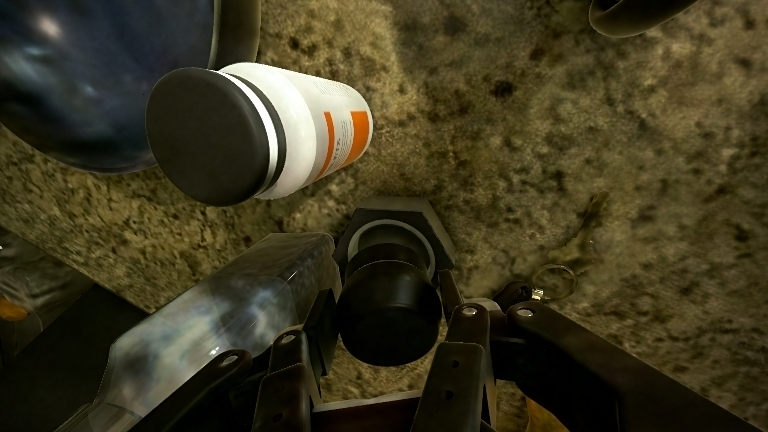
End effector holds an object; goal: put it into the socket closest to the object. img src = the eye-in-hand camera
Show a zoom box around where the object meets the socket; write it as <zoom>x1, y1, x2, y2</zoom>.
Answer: <zoom>300, 170, 470, 340</zoom>
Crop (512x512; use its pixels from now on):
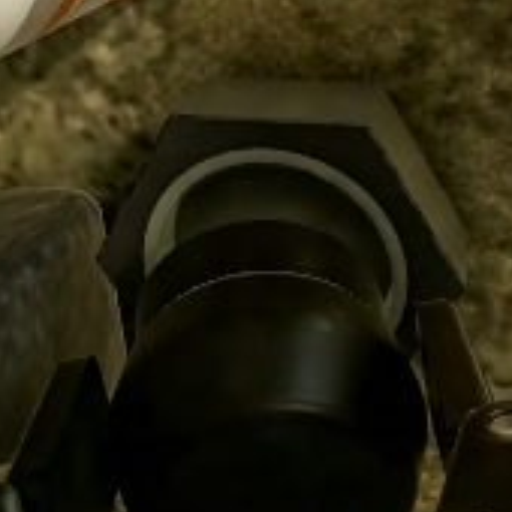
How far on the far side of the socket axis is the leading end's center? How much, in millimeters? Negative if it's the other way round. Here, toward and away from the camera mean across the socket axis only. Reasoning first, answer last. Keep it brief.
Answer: Leading end at [259, 319], socket at [271, 274]
Gap along the axis ≈ 11.8 mm
Pushed straight in, it lands at [272, 288]
Its miss has a component of 12.7 px away from the camera
Scale that way ≈ 4.18 px/mm
Offset = 12.7 / 4.18 = 3.0 mm
So: 3.0
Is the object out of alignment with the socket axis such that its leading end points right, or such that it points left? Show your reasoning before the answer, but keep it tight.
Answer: Leading end at [259, 319]
30 mm back along its center line: [268, 445]
If it were straight, that would be at [218, 418]
The difference has a component of 57.3 px right
At about 6.22 px/mm, that's 57.3 / 6.22 = 9.2 mm
Its rear end leans asin(9.2 / 30) = 18° that way, so its leading end points left
So: left
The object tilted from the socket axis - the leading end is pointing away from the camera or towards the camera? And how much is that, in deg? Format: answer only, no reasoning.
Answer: towards, 4°
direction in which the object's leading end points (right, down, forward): [-0.04, -0.50, 0.86]
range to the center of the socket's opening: 17.7 cm
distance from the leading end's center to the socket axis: 3.3 mm
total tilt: 18°
